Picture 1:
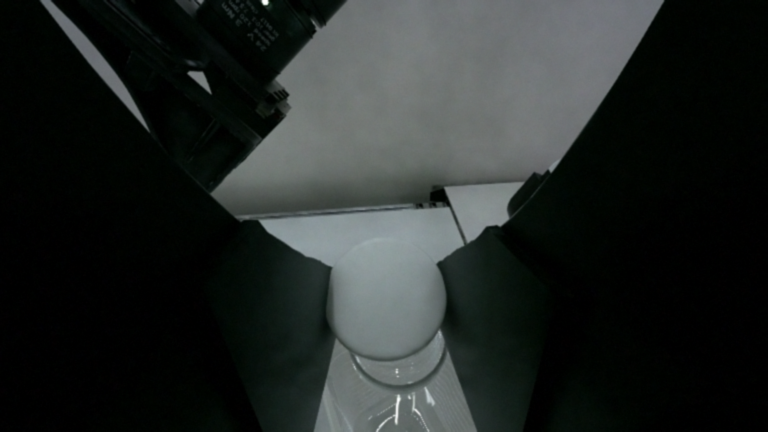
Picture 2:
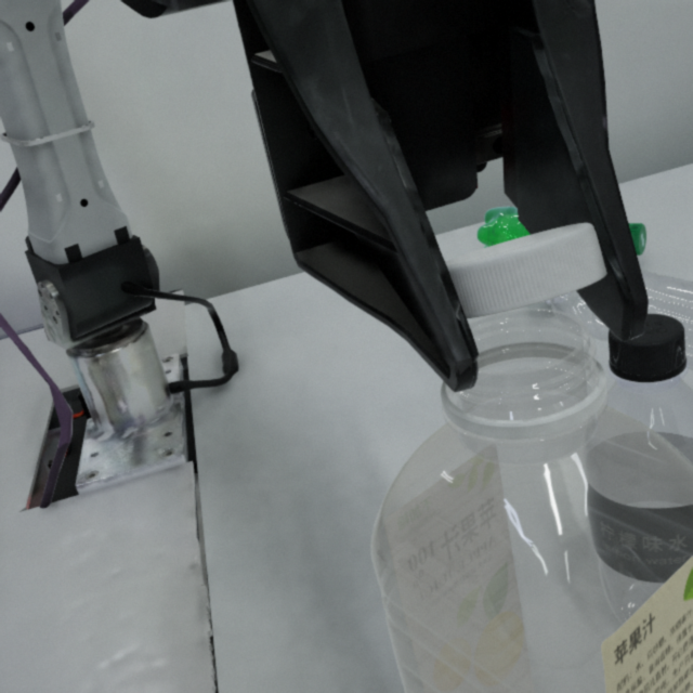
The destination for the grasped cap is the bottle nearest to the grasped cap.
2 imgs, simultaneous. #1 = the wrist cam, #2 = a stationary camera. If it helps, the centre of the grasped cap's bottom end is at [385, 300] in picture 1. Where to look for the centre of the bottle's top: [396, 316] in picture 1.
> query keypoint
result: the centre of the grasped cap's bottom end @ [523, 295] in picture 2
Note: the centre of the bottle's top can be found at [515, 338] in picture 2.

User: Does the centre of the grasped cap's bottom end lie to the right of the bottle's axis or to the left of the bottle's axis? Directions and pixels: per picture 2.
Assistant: Right
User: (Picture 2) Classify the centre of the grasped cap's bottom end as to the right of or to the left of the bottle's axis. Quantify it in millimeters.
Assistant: 3 mm right
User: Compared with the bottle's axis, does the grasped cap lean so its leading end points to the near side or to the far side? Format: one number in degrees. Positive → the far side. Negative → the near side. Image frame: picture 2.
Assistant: -17
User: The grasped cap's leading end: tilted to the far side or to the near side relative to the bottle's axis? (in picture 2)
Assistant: Near side
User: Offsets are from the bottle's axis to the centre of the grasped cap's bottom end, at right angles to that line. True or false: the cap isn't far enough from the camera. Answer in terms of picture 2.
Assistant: False
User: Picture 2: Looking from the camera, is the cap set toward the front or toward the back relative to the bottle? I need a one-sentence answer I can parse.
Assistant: It is set toward the back.
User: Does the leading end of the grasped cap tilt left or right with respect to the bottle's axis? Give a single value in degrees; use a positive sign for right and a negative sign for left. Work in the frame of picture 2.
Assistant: 8
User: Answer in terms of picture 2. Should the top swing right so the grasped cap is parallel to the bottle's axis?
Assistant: Yes
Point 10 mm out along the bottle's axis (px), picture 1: [395, 301]
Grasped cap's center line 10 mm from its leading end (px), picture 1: [384, 292]
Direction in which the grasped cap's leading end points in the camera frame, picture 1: [0.02, 0.55, 0.83]
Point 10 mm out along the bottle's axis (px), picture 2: [510, 301]
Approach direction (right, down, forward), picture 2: [0.21, 0.88, 0.43]
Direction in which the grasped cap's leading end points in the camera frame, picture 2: [0.29, 0.95, 0.13]
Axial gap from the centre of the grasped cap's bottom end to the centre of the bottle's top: 11 mm
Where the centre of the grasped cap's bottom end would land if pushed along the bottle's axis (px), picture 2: [528, 334]
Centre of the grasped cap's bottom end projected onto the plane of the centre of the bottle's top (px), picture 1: [387, 317]
